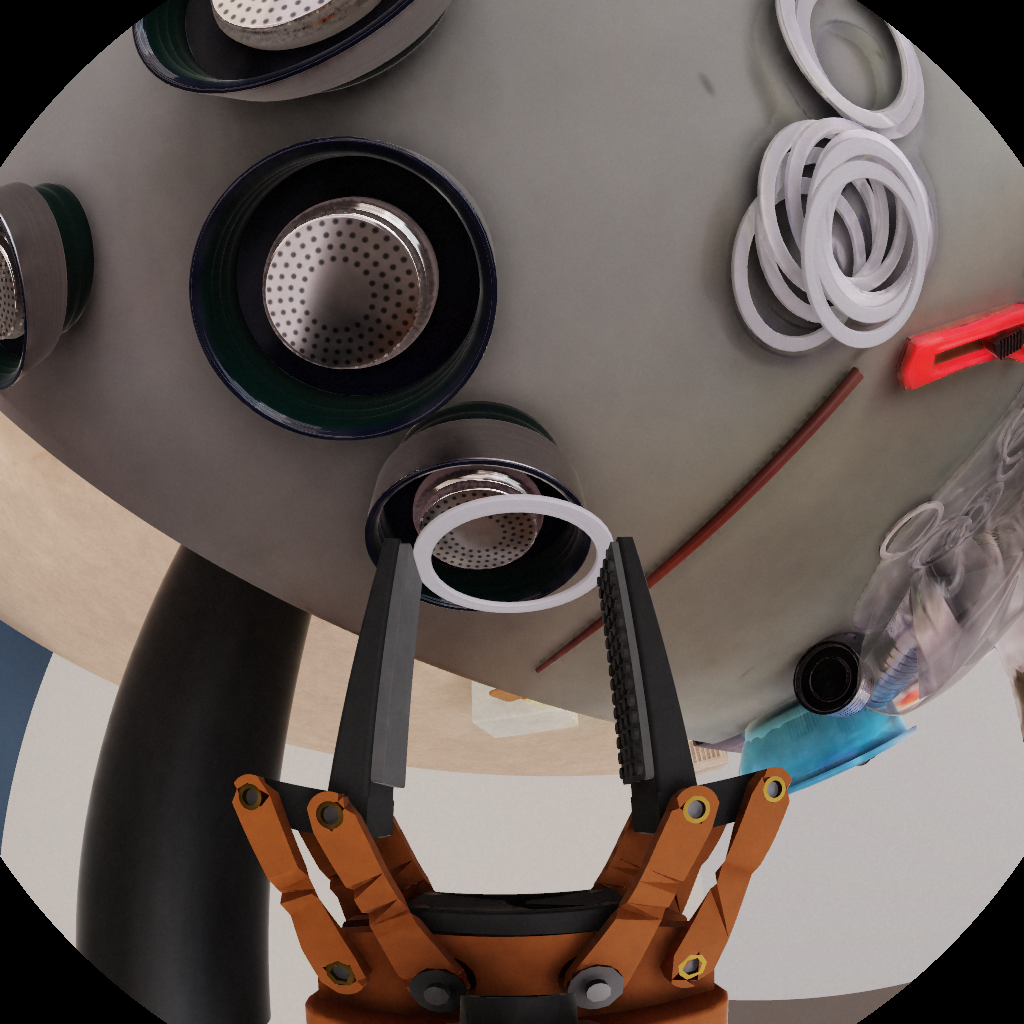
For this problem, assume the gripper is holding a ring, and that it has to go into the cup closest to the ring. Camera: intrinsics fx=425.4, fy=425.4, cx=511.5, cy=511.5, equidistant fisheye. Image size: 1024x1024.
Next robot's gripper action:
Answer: Swing the ring's back end 5 degrees to the near side, pivoting on its leading end. Shift the ring 10.5 mm left. Then push it straight in.
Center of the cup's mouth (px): [477, 551]
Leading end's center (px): [514, 561]
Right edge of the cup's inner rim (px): [585, 546]
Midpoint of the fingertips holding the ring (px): [509, 550]
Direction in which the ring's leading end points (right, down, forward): [-0.03, -0.76, 0.65]
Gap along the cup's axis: 4.2 mm
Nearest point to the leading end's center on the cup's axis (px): [477, 562]
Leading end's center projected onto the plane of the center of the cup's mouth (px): [513, 550]
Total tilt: 5 degrees
